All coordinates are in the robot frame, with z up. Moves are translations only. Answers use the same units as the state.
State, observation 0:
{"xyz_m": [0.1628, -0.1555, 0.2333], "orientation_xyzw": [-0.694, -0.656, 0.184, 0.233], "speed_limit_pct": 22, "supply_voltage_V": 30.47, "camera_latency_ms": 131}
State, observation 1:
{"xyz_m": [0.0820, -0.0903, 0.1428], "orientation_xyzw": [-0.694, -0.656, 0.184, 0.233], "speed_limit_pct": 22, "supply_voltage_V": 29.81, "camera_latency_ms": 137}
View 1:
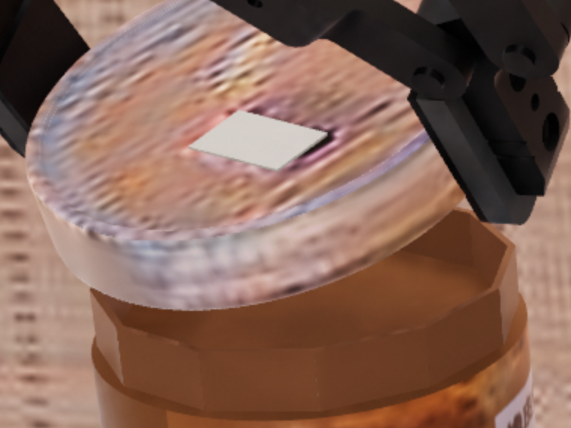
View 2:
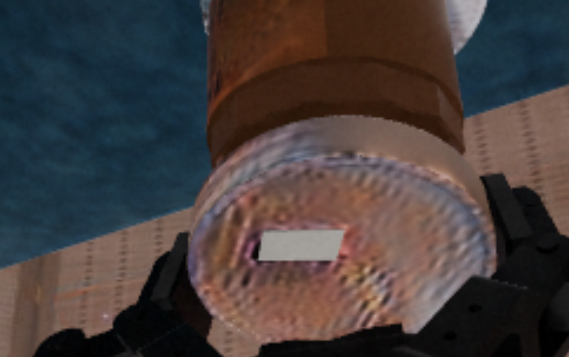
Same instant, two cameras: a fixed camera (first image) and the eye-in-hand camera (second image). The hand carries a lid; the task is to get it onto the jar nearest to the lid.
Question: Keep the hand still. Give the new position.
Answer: [0.0820, -0.0903, 0.1428]
